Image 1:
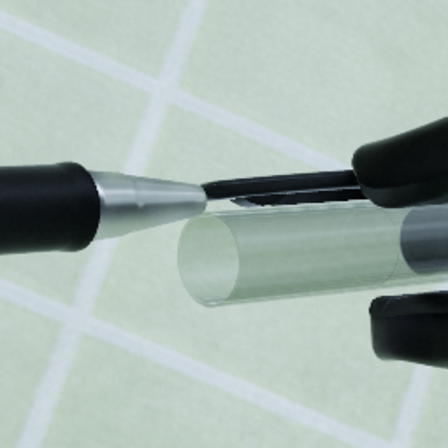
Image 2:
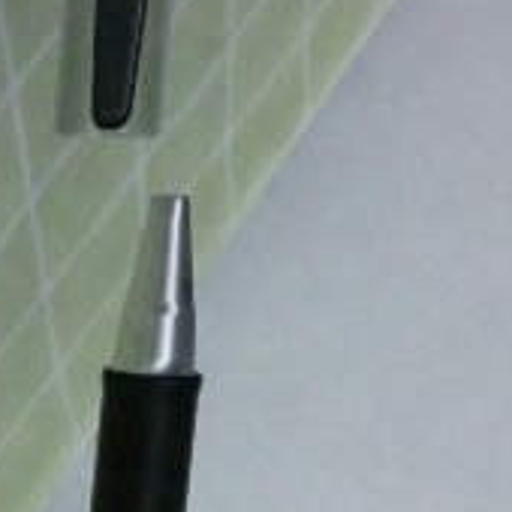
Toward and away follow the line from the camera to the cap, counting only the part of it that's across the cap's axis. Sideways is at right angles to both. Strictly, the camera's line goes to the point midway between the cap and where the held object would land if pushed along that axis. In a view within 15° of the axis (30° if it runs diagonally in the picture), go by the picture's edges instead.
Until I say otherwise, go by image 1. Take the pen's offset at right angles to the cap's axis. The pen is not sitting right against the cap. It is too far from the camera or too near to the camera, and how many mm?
Too near to the camera, by 5.3 mm.
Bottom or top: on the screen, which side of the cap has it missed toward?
top
